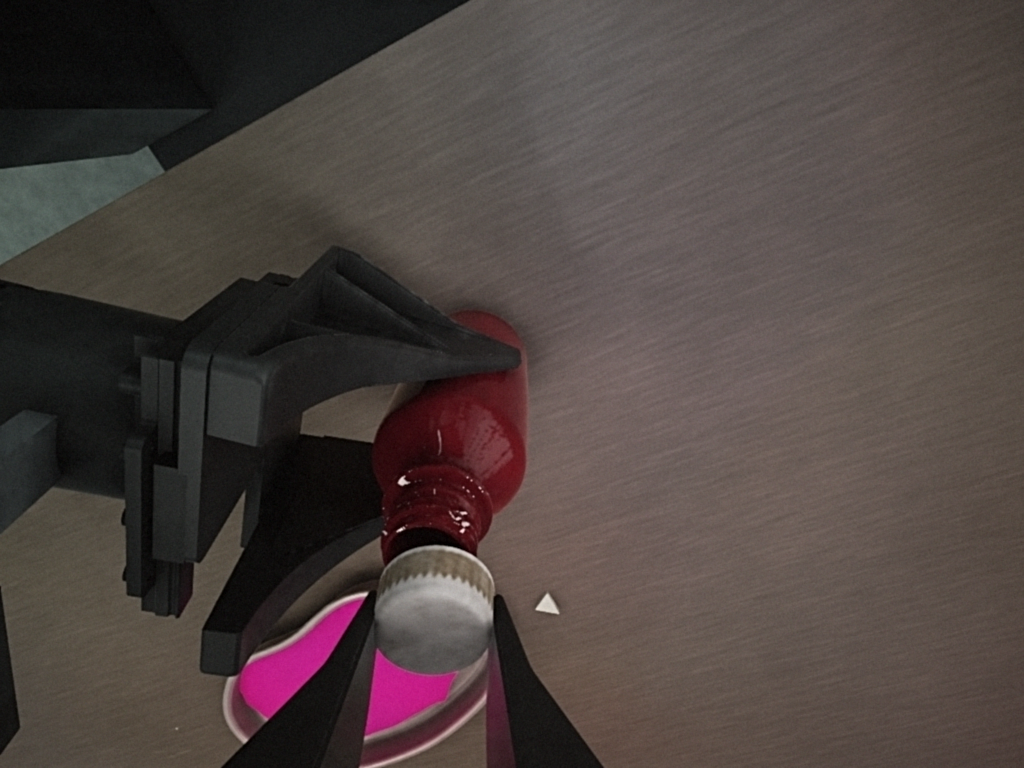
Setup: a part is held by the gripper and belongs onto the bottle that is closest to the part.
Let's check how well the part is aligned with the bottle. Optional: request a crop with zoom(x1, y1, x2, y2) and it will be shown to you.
zoom(340, 470, 560, 690)
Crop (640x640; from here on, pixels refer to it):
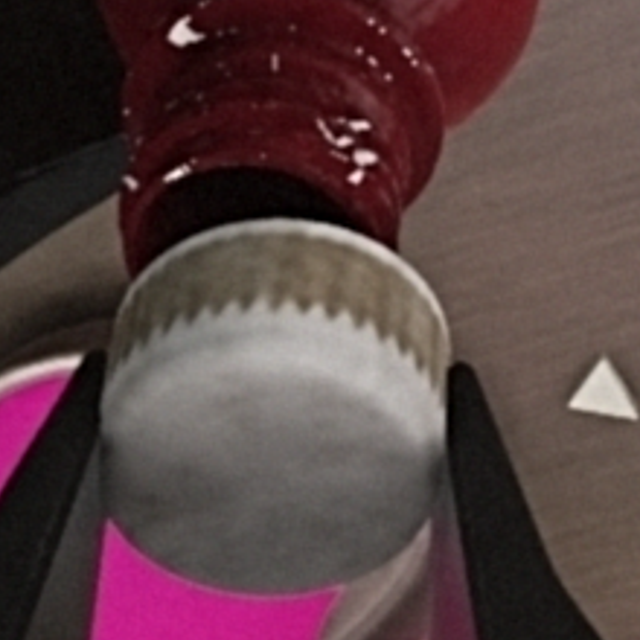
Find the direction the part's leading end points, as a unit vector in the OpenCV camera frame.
[-0.03, -0.42, 0.91]
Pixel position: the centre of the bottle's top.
[250, 258]
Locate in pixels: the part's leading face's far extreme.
[256, 467]
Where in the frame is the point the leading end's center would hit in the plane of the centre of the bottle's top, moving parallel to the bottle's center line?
[292, 297]
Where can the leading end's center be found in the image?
[282, 348]
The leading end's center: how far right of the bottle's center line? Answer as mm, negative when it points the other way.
4.6
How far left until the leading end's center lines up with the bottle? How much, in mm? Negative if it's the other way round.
4.6
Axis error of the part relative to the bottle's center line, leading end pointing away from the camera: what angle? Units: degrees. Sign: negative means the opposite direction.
1
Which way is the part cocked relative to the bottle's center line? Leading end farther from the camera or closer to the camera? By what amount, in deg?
farther, 1 deg
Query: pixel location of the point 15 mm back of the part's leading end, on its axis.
[267, 483]
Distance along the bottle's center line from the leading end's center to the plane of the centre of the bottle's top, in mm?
6.4 mm
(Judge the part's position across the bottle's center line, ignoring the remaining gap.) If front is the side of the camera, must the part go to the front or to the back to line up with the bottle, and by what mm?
To the front, 3.8 mm.
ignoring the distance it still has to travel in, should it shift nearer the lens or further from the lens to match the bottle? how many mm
nearer the lens, 3.8 mm
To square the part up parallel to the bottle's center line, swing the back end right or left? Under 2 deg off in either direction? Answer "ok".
left
